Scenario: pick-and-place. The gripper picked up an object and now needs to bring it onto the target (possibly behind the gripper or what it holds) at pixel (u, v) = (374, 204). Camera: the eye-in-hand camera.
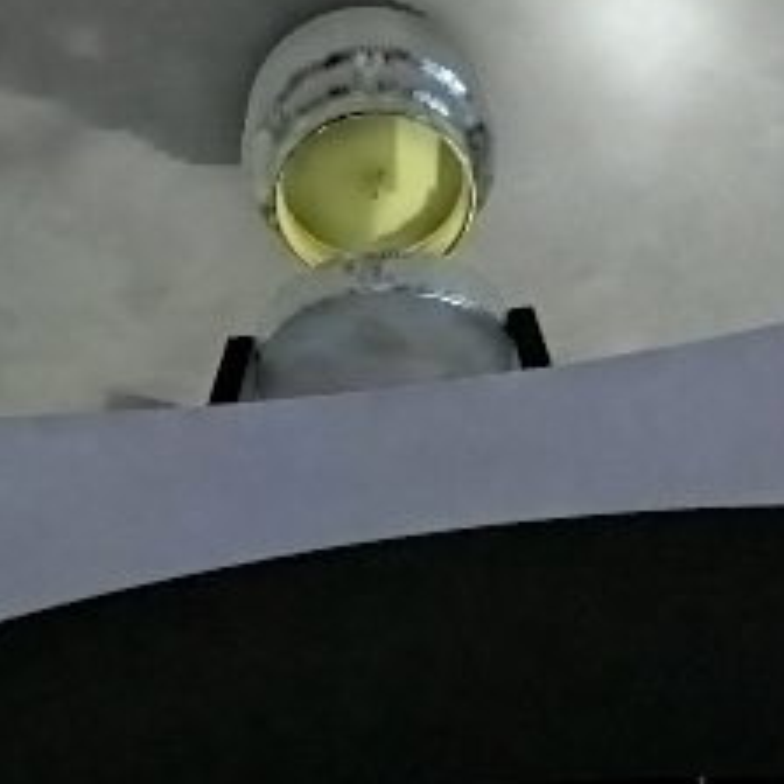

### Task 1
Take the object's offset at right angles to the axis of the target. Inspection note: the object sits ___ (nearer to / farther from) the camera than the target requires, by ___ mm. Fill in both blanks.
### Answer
Farther from, 14.4 mm
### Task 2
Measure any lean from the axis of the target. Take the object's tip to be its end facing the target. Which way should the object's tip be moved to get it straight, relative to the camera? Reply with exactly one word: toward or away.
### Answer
away
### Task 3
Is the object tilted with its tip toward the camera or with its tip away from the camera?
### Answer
It's tilted 11° with its tip toward the camera.
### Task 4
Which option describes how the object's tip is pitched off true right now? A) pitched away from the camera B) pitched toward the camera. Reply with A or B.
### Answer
B
